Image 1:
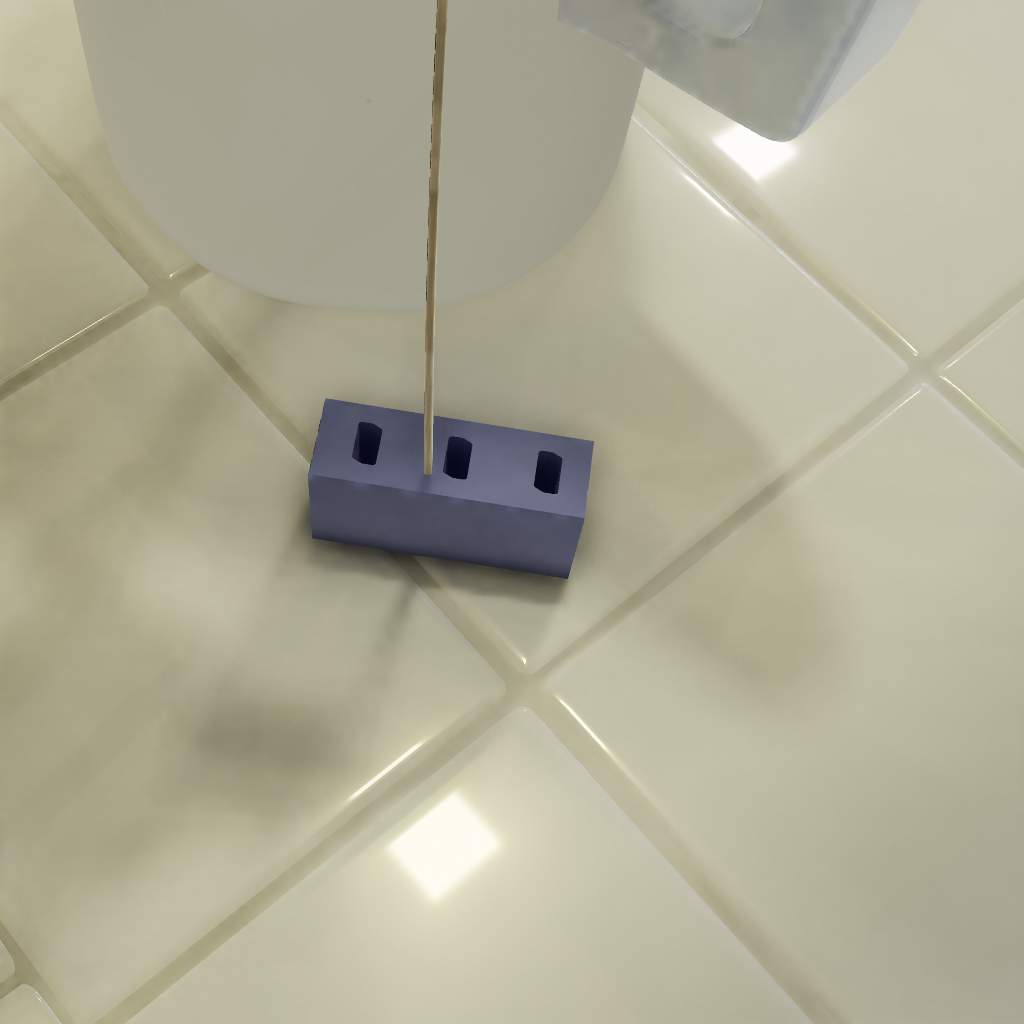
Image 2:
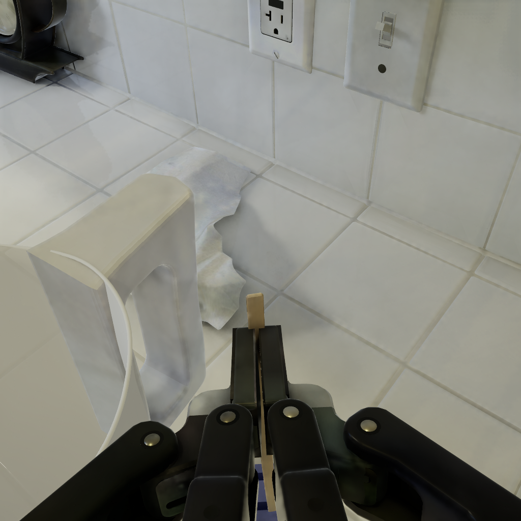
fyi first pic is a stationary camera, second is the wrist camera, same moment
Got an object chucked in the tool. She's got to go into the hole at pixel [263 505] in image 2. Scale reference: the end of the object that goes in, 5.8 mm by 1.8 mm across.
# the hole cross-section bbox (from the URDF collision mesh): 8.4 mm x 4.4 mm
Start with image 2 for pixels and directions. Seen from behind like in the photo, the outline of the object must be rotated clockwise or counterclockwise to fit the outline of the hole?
clockwise
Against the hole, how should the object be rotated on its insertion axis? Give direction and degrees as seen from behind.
Clockwise 6°
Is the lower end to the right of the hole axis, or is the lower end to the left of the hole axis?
right
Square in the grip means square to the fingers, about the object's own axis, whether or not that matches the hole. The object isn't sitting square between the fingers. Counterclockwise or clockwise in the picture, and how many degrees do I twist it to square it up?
Clockwise, 6°
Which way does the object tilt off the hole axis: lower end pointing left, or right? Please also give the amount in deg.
1 degree right
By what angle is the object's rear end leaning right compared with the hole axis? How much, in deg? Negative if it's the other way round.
-1
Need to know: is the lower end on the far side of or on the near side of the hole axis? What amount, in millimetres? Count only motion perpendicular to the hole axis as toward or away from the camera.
5 mm to the near side
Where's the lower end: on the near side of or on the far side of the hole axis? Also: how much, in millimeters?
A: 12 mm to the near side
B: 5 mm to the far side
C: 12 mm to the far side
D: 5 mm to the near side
D
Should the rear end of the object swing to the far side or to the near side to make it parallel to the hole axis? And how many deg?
1 degree to the far side
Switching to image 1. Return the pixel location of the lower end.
x=428, y=462
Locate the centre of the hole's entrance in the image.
x=457, y=457
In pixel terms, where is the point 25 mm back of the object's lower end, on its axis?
x=432, y=384
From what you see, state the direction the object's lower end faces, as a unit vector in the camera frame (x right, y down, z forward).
[-0.08, 0.47, 0.88]
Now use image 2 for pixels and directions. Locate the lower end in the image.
x=273, y=510
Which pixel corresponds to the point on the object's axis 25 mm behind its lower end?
x=271, y=491
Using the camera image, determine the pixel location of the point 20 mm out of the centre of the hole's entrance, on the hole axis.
x=262, y=491
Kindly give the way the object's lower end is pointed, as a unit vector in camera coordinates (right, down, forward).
[0.05, 0.69, 0.72]
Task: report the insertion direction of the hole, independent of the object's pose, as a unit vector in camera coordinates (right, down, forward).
[0.03, 0.70, 0.71]
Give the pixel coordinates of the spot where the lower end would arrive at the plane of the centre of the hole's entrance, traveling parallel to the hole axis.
x=273, y=514
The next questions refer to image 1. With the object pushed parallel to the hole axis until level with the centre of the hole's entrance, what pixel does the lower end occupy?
x=427, y=478
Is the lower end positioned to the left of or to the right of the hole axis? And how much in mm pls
5 mm left
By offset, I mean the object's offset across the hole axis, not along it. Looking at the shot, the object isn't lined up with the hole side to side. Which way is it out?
Left
